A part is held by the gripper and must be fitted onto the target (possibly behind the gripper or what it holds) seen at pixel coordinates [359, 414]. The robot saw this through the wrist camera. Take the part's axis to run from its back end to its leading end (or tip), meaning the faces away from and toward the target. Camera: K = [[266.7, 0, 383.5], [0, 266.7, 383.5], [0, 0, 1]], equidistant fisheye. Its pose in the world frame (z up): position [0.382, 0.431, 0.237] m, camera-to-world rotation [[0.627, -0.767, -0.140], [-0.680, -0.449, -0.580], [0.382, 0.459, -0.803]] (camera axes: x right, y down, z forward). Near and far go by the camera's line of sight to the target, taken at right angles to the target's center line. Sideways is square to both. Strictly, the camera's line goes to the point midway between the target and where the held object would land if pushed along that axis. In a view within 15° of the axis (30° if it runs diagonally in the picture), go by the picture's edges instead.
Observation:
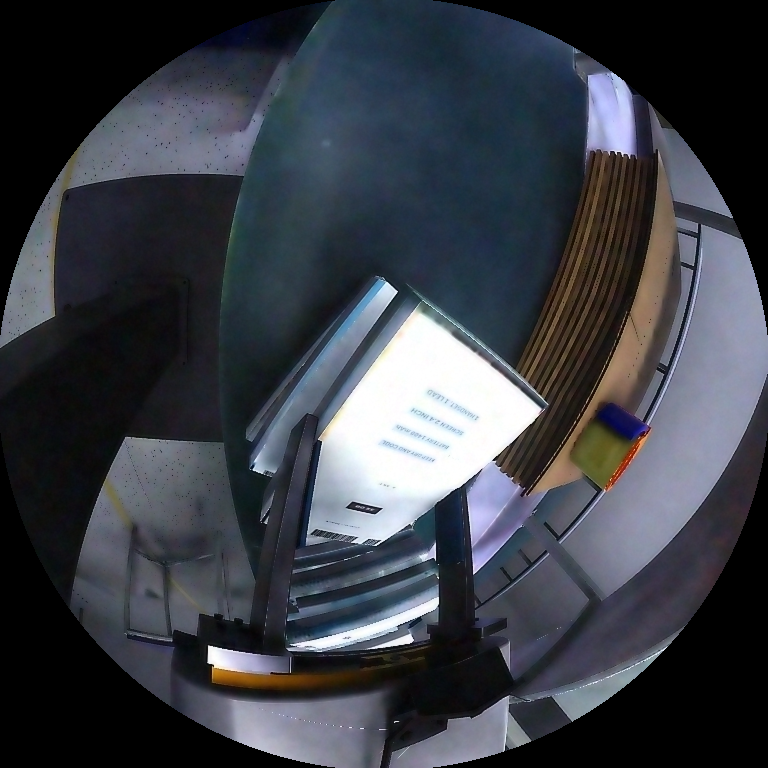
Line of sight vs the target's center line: 39°
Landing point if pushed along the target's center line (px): (360, 408)
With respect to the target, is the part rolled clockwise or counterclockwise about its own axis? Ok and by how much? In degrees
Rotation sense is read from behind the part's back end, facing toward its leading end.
Counterclockwise, 8°
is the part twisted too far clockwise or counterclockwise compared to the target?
counterclockwise
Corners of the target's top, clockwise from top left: (386, 280), (465, 359), (343, 498), (248, 469)
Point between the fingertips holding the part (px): (389, 458)
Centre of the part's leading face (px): (382, 445)
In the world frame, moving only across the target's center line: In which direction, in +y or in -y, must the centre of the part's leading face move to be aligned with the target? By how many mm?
-y, 2.3 mm
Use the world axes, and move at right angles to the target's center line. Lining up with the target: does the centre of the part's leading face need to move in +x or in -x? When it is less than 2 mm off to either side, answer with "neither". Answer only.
-x
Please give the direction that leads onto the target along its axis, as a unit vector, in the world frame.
[0.00, 0.00, -1.00]
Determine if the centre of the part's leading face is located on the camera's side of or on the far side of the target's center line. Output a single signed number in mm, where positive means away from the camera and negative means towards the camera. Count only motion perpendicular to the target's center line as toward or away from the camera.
-3.9
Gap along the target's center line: 38.8 mm
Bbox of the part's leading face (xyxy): [264, 282, 524, 519]
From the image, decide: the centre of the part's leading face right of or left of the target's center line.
Right
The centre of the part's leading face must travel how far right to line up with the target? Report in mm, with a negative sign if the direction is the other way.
-2.8
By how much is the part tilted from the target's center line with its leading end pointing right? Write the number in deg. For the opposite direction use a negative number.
14
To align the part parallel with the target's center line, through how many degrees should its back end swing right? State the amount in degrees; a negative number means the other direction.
14
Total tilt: 14°
